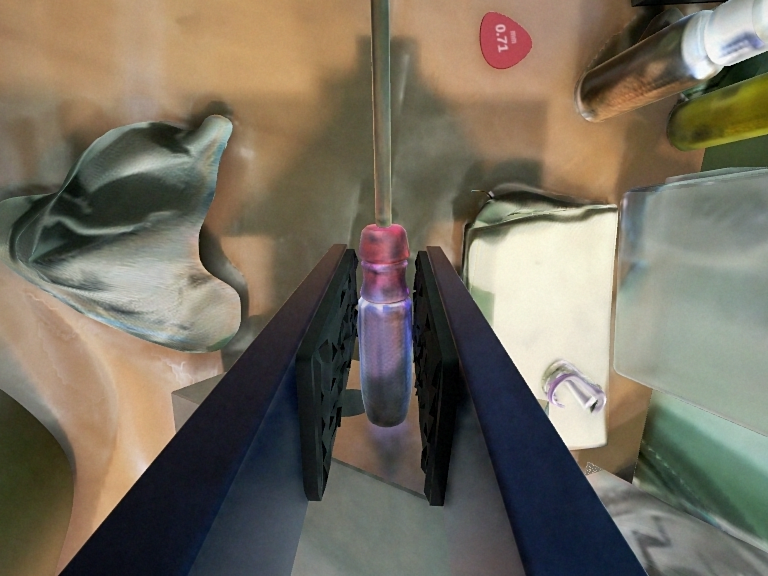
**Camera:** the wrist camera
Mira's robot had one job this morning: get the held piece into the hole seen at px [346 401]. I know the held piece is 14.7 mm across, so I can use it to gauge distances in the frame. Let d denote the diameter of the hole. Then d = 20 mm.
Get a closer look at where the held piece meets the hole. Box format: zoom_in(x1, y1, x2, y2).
zoom_in(260, 200, 550, 490)
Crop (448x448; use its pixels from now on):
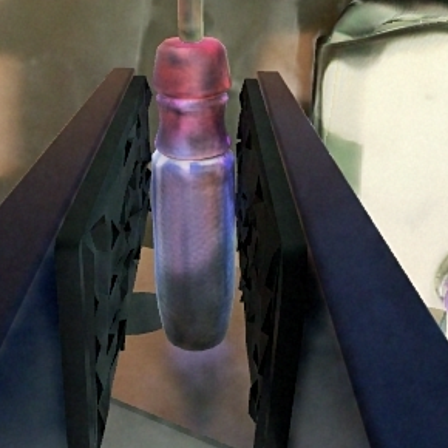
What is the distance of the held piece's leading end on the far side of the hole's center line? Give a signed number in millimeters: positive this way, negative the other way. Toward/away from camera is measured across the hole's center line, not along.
-13
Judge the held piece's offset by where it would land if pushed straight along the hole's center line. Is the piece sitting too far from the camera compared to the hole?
No
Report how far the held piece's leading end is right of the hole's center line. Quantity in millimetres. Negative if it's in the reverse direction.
13
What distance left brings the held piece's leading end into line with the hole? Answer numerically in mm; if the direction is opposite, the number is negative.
13
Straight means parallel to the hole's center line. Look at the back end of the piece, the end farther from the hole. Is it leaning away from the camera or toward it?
Toward it
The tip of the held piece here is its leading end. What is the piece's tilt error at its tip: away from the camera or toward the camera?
The tip is off by 13° away from the camera.
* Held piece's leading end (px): (196, 333)
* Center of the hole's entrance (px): (134, 311)
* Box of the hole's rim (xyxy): [87, 292, 180, 335]
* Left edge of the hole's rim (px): (86, 314)
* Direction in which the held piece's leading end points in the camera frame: [0.02, 0.93, 0.36]
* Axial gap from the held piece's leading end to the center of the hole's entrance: 1 mm
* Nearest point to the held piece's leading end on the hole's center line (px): (133, 305)
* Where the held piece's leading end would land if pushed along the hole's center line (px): (196, 339)
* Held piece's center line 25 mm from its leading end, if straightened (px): (192, 207)
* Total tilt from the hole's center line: 13°
